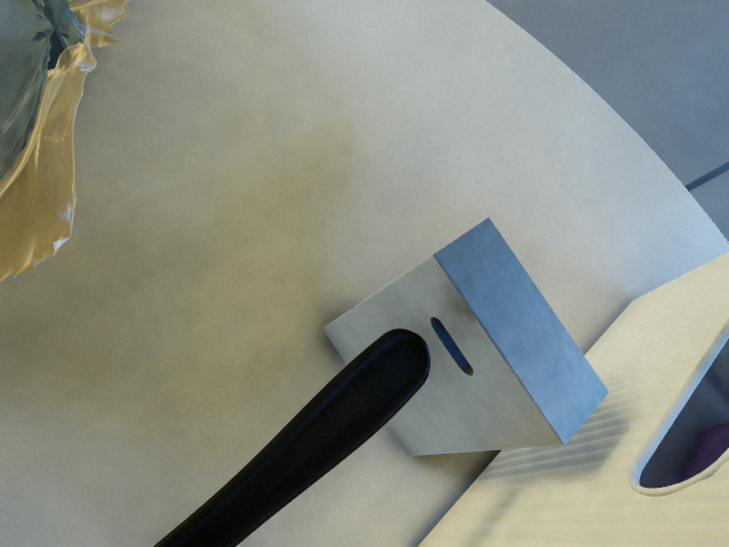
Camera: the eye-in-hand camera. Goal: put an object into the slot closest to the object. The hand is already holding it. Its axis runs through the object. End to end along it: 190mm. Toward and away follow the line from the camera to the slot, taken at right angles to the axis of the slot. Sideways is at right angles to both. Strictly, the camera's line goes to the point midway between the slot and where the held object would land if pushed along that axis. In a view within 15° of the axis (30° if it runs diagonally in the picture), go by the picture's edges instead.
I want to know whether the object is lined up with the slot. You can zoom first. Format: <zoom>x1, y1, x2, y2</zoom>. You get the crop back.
<zoom>250, 220, 530, 500</zoom>
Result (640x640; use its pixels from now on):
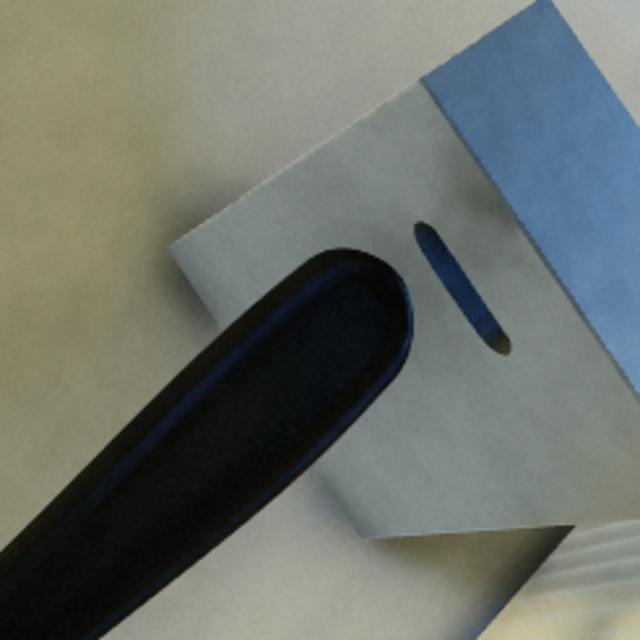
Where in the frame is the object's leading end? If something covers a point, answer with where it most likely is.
(395,276)
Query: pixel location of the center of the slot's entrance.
(460,289)
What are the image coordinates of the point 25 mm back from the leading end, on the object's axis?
(269,391)
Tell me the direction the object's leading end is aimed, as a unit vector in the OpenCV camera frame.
[0.68, -0.51, 0.52]
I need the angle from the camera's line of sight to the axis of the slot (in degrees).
55°
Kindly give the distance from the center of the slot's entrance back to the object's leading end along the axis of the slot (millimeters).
7 mm
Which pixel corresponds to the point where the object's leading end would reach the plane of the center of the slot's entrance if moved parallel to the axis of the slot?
(428,249)
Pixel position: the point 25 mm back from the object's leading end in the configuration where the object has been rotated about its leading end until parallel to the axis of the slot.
(263,381)
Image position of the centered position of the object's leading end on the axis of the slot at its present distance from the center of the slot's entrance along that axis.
(427,317)
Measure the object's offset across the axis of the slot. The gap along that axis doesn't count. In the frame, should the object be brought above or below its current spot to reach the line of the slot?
Below
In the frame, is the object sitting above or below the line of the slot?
Above
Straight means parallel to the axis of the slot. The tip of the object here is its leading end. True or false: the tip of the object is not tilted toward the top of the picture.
False
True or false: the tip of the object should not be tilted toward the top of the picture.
True
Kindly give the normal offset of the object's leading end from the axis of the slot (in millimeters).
7 mm
